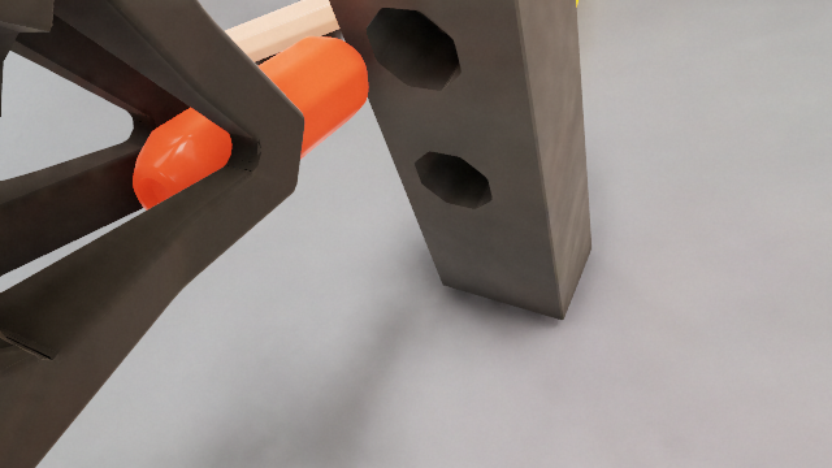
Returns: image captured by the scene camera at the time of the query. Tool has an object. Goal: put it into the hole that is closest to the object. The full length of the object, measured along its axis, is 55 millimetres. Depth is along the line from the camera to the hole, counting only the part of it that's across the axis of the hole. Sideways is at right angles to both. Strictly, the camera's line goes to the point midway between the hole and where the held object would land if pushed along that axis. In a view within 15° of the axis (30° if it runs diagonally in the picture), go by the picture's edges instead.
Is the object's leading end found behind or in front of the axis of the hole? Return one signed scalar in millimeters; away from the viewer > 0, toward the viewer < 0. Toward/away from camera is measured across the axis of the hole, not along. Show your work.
Leading end at (345, 66), hole at (413, 51)
Gap along the axis ≈ 6.9 mm
Pushed straight in, it lands at (360, 46)
Its miss has a component of 27.4 px away from the viewer
Scale that way ≈ 2.96 px/mm
Offset = 27.4 / 2.96 = 9.3 mm
Answer: 9.3

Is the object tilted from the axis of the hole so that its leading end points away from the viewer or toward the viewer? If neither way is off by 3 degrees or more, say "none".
Away

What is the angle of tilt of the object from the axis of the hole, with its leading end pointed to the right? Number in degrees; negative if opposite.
12

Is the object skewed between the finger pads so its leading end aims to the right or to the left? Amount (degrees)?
0 degrees

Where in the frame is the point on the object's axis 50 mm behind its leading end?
(178, 185)

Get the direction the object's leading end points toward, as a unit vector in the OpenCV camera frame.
[0.48, -0.56, 0.68]

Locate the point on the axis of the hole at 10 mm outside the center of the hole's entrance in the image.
(391, 83)
